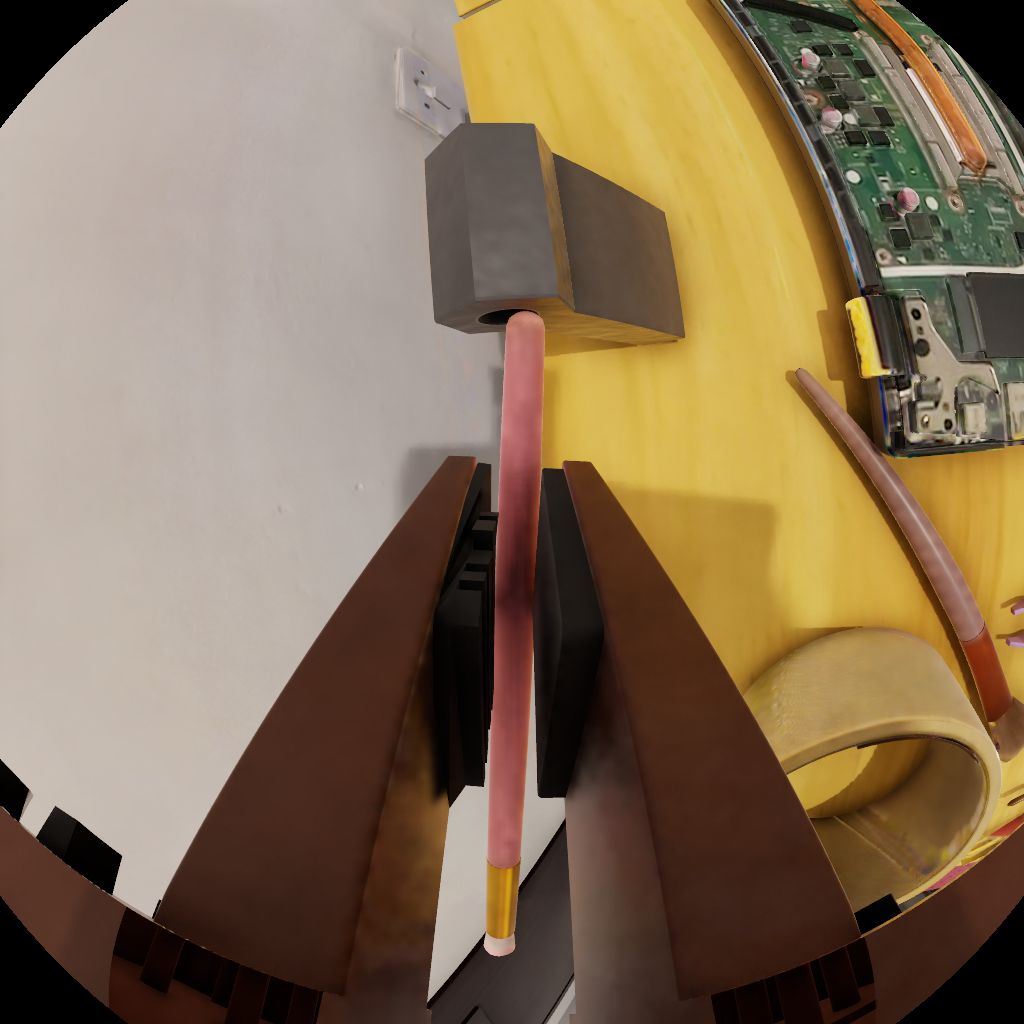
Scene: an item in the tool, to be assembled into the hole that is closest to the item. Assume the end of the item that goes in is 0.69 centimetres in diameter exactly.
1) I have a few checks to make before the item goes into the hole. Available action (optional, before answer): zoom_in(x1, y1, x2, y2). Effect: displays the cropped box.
zoom_in(420, 220, 640, 440)
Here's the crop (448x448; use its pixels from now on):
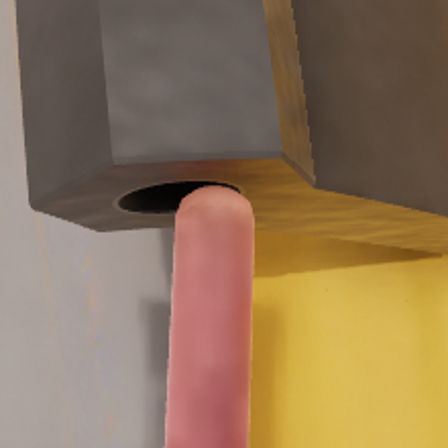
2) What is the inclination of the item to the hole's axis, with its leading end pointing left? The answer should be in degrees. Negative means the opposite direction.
-7.3
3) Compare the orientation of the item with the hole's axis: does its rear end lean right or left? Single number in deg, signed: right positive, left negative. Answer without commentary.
-7.3
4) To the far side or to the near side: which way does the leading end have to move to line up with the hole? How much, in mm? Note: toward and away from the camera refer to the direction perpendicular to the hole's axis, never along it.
6.2 mm to the far side
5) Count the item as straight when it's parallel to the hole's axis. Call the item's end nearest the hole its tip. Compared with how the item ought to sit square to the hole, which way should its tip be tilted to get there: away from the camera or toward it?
Toward it
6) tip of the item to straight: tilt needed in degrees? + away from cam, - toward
-8.5°
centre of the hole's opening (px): (179, 198)
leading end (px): (215, 191)
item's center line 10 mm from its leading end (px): (212, 298)
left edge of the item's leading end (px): (180, 191)
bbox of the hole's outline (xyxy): [117, 181, 240, 213]
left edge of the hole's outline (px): (118, 205)
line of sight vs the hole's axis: 75.0°
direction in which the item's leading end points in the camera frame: [0.04, -1.00, -0.04]
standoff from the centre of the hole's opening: 1.4 mm
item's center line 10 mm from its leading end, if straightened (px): (227, 301)
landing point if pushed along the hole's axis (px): (214, 177)
